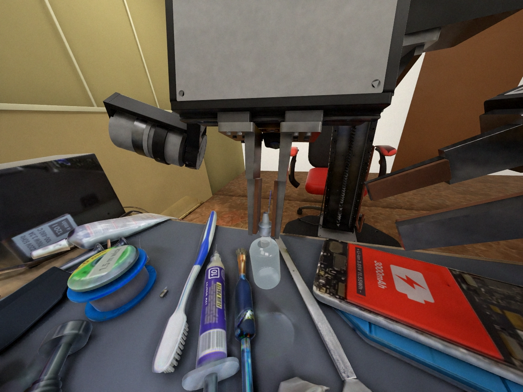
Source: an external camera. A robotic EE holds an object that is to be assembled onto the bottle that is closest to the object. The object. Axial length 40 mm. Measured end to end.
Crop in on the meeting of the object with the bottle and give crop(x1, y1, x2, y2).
crop(220, 160, 320, 260)
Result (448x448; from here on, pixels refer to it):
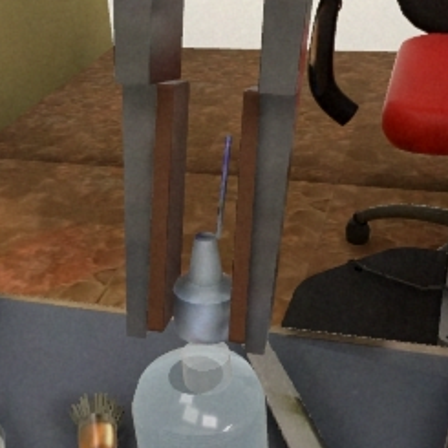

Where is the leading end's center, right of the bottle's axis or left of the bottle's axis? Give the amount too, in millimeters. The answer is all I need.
0.5 mm right

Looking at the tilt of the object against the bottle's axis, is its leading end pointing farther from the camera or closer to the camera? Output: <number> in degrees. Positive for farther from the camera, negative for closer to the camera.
-5

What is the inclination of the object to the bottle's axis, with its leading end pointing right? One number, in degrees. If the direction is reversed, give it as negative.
-4

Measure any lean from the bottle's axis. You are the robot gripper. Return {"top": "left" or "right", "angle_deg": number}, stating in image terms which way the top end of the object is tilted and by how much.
{"top": "right", "angle_deg": 4}

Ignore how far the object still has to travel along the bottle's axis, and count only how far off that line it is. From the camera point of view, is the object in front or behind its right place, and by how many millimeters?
Behind, 4.2 mm

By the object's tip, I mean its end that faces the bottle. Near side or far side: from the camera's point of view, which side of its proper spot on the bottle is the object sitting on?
Far side

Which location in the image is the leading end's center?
[205, 325]

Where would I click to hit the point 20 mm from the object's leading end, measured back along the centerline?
[205, 235]

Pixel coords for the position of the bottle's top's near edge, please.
[206, 370]

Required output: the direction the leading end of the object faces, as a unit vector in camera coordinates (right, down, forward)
[0.01, 0.94, 0.35]

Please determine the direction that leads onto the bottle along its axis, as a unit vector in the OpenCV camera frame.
[0.08, 0.90, 0.43]

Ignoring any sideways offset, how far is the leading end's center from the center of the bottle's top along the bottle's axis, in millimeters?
3.4 mm

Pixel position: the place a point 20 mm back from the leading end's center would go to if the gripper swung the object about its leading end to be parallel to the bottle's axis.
[198, 240]

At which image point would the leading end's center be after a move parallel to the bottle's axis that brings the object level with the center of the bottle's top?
[206, 338]

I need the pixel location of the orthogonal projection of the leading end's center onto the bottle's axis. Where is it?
[204, 339]
